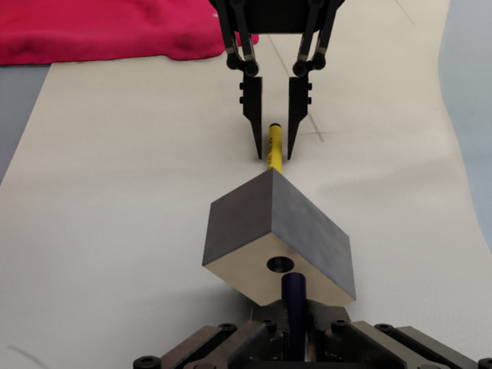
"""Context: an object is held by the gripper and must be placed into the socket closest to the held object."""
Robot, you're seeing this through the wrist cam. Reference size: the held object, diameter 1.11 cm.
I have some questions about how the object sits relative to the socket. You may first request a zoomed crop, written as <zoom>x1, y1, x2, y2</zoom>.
<zoom>190, 199, 360, 369</zoom>
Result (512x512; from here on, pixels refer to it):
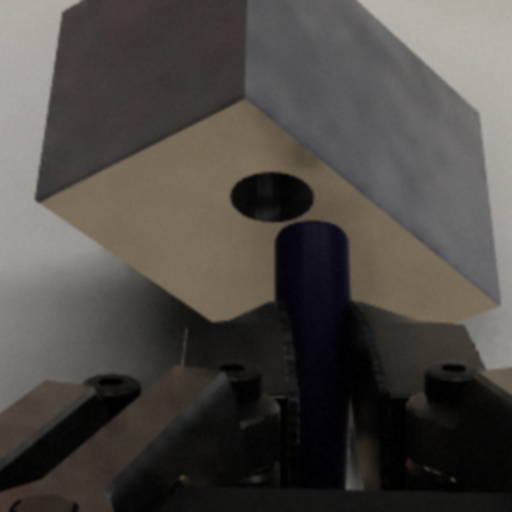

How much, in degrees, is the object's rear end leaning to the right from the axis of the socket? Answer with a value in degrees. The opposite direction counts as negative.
0

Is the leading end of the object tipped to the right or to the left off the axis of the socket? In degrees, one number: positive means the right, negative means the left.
0

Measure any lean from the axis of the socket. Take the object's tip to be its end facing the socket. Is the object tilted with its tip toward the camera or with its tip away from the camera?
It's tilted 9° with its tip toward the camera.

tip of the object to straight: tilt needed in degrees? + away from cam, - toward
+9°

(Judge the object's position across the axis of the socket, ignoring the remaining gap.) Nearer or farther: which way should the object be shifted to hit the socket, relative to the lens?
Farther

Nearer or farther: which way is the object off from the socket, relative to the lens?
Nearer

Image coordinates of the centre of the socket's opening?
[272, 197]

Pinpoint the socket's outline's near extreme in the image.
[271, 172]

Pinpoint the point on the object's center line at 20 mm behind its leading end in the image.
[314, 364]

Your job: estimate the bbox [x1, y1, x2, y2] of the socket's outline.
[230, 172, 314, 222]

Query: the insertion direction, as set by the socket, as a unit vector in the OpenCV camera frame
[0.06, -0.70, 0.71]

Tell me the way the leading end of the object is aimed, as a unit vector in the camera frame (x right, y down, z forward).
[0.04, -0.80, 0.60]

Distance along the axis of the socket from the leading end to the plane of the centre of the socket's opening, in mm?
9.7 mm

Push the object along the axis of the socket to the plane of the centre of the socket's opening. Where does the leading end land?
[311, 183]
